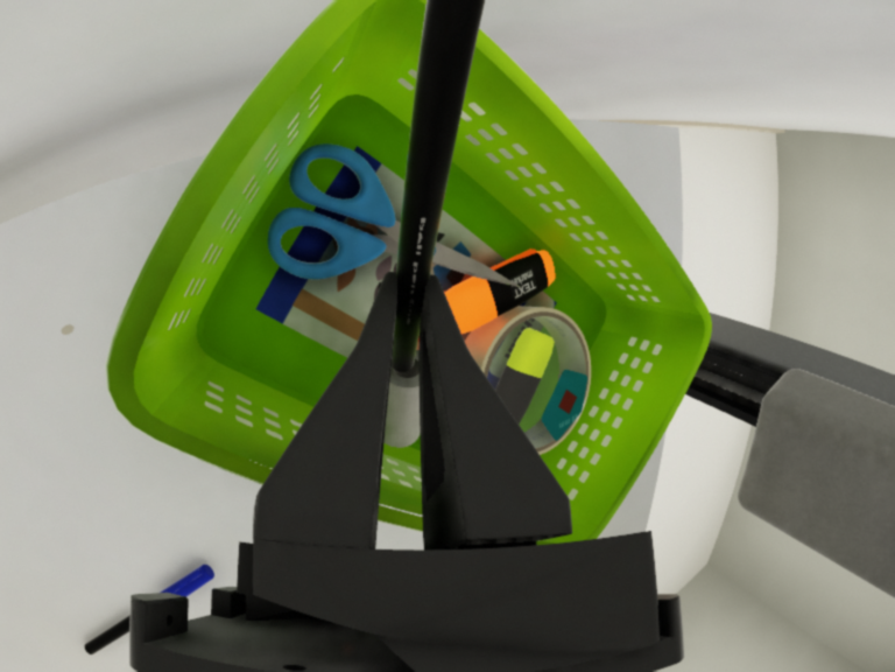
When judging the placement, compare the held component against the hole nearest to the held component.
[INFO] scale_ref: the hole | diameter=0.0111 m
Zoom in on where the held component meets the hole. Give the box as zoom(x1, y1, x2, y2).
zoom(300, 240, 440, 380)
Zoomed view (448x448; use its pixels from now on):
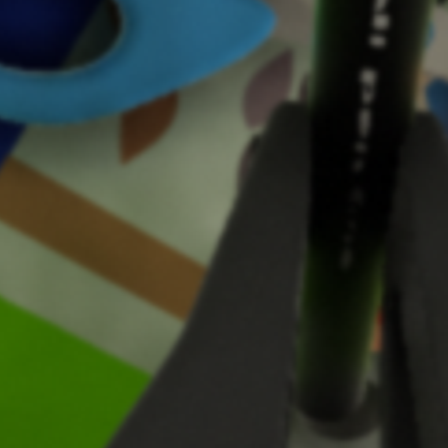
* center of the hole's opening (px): (340, 404)
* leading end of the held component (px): (325, 389)
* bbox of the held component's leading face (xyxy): [286, 355, 364, 425]
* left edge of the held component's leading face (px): (286, 384)
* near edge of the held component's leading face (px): (320, 425)
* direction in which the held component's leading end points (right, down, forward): [-0.15, 0.51, 0.85]

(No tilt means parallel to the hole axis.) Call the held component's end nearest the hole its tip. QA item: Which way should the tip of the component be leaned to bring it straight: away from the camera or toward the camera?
The tip should be leaned 15° toward the camera.

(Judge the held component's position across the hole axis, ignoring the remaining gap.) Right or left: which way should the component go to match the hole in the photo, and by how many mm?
Right, 2 mm

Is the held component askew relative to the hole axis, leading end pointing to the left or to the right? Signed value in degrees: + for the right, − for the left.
0
